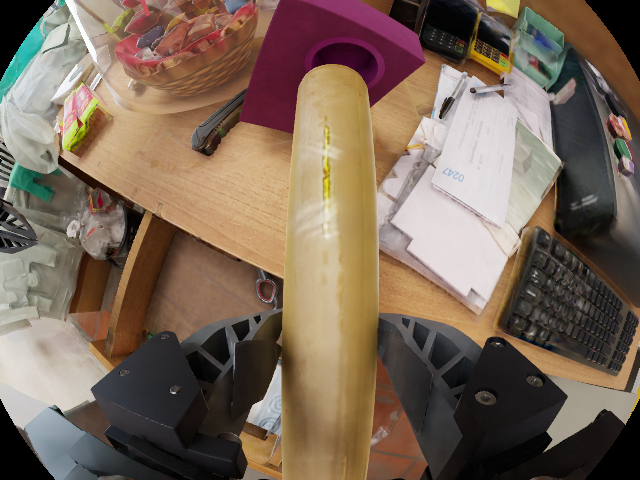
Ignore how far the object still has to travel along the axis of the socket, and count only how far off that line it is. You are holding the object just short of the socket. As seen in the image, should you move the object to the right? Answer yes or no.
Yes
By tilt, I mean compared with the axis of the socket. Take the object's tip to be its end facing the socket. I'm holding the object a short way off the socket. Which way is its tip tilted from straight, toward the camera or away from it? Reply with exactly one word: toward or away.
away
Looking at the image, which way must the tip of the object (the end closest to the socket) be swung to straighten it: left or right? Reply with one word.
right
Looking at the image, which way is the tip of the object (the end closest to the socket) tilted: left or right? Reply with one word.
left
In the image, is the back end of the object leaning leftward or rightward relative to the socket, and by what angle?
Rightward, 3°
